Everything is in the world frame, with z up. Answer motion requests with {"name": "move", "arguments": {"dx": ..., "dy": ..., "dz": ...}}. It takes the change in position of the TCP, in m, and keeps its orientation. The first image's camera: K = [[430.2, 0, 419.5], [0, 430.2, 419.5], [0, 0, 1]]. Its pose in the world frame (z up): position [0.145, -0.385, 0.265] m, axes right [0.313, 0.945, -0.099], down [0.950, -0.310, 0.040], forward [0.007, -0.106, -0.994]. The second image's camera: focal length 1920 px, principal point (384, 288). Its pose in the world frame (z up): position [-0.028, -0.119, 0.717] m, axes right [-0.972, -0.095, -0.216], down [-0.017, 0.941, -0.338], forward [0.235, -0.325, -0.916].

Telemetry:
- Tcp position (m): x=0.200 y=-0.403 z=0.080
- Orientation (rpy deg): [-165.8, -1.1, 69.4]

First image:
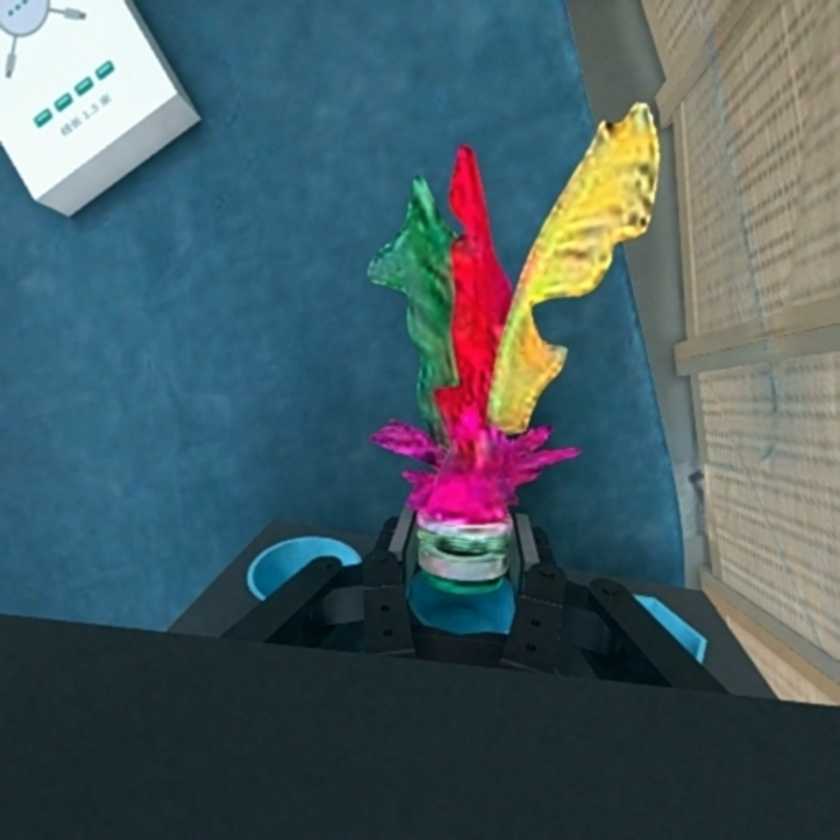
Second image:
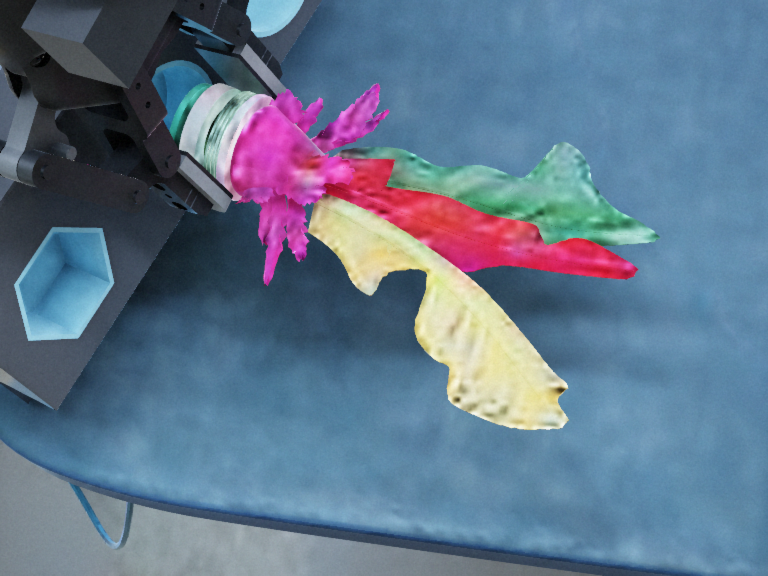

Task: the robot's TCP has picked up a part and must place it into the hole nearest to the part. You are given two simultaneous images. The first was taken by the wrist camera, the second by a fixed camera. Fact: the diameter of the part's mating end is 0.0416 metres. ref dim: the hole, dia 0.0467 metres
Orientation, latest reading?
[-165.8, -1.1, 69.4]
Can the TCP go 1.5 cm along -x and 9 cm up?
{"name": "move", "arguments": {"dx": -0.015, "dy": 0.000, "dz": 0.090}}
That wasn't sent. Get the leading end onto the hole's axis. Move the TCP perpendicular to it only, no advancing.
{"name": "move", "arguments": {"dx": 0.001, "dy": 0.003, "dz": 0.000}}
